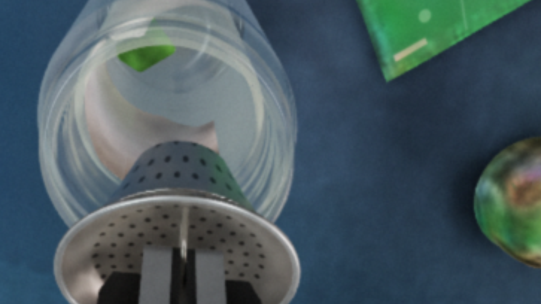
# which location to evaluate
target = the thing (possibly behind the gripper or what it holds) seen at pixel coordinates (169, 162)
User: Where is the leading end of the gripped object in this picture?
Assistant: (181, 176)
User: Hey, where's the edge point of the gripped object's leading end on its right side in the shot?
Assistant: (232, 177)
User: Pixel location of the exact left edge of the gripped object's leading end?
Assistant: (130, 174)
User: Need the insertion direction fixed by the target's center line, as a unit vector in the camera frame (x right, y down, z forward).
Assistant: [-0.13, -0.49, 0.86]
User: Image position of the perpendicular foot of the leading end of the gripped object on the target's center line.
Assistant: (169, 174)
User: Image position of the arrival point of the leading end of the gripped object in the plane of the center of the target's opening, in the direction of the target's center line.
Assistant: (181, 163)
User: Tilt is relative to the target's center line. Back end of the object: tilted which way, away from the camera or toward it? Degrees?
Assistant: Away from the camera, 27°
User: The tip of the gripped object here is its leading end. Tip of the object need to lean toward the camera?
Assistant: No
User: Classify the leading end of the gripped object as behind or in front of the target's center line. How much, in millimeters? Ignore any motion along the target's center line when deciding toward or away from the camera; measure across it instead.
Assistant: Behind, 0.3 mm
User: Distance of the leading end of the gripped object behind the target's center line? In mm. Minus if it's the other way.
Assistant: 0.3
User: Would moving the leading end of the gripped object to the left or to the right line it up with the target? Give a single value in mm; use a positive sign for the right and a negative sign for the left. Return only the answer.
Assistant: -2.5
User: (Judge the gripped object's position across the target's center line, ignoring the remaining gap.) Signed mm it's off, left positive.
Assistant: -2.5 mm
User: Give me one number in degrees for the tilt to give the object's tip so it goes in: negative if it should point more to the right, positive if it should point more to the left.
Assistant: +2°
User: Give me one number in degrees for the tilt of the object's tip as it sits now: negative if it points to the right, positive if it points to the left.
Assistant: -2°
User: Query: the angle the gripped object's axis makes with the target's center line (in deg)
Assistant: 28°
